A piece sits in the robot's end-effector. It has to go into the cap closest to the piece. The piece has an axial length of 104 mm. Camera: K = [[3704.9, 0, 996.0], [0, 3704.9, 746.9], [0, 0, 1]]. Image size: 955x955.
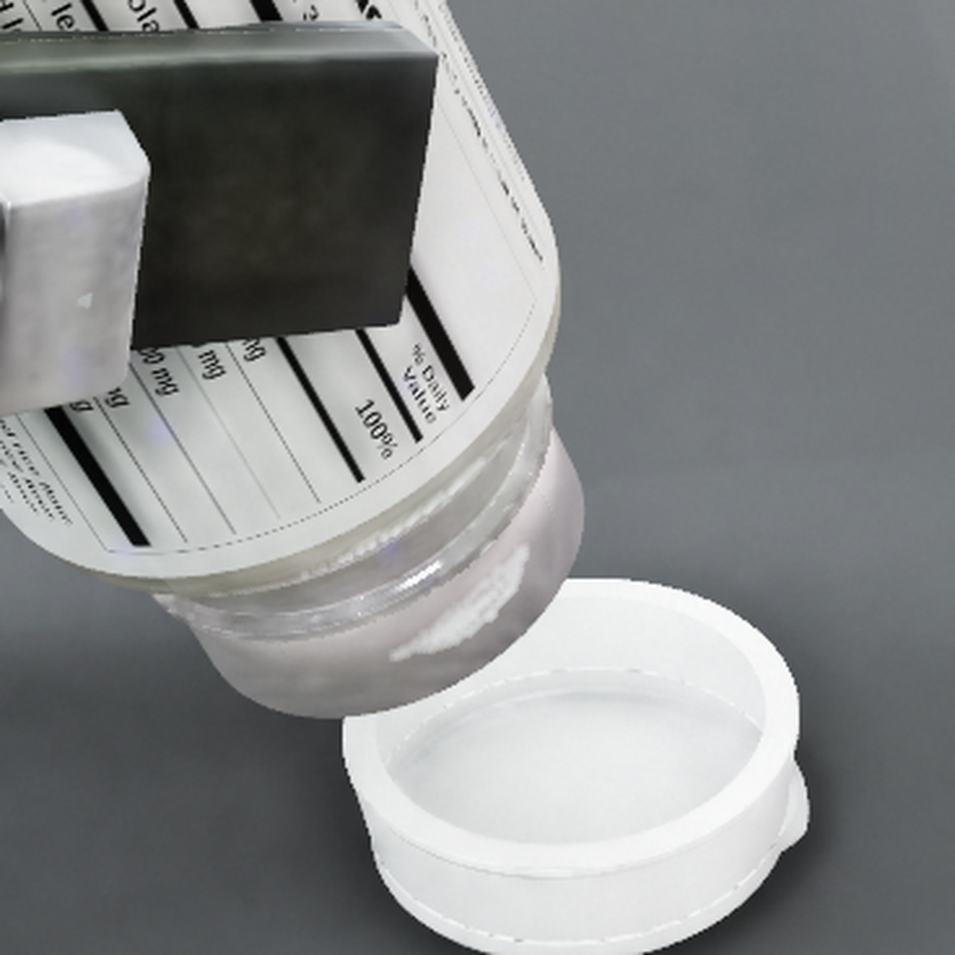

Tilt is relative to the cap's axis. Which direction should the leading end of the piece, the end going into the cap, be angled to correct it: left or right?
left
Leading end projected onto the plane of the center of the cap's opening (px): (414, 738)
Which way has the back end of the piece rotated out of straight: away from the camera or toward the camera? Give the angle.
Toward the camera, 8.1°
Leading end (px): (391, 557)
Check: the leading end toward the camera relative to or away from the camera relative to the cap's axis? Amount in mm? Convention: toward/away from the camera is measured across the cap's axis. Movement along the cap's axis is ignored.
Toward, 0.8 mm
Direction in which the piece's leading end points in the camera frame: [0.25, 0.61, 0.75]
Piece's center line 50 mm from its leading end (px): (145, 133)
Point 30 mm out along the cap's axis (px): (546, 445)
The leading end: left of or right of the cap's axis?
Left
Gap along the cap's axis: 20.4 mm
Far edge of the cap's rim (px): (555, 597)
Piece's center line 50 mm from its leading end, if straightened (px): (324, 45)
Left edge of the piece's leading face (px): (200, 618)
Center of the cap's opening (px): (571, 715)
